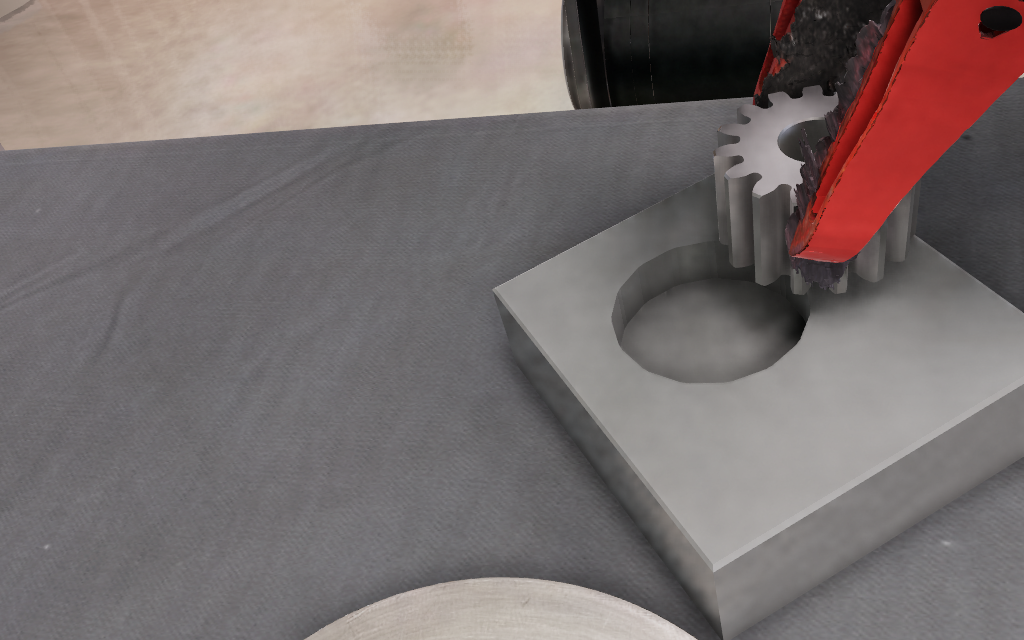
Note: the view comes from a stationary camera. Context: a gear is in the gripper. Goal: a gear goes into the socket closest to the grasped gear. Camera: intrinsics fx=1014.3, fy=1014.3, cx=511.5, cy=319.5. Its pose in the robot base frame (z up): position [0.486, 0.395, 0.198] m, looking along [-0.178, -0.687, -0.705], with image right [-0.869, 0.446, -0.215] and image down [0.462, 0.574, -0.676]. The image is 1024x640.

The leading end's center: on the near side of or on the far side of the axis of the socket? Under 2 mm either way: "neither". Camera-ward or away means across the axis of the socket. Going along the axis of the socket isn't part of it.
far side
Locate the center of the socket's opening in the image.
(708, 308)
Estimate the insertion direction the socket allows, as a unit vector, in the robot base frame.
[0.00, 0.00, -1.00]
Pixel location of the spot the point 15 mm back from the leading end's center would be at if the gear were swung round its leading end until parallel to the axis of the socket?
(814, 179)
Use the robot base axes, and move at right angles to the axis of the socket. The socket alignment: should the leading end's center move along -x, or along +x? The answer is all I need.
+x
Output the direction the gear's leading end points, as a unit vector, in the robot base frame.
[0.03, 0.00, -1.00]
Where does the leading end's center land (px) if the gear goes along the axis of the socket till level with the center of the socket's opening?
(814, 247)
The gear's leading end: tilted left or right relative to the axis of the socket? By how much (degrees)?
1° left
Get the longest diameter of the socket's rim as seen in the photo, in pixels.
198
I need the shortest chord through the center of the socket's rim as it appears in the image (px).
141
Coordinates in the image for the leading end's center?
(814, 230)
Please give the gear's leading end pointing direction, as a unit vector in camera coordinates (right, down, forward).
[0.19, 0.69, 0.70]
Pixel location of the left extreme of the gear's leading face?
(719, 236)
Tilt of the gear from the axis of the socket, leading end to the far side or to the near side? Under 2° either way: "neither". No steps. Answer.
neither
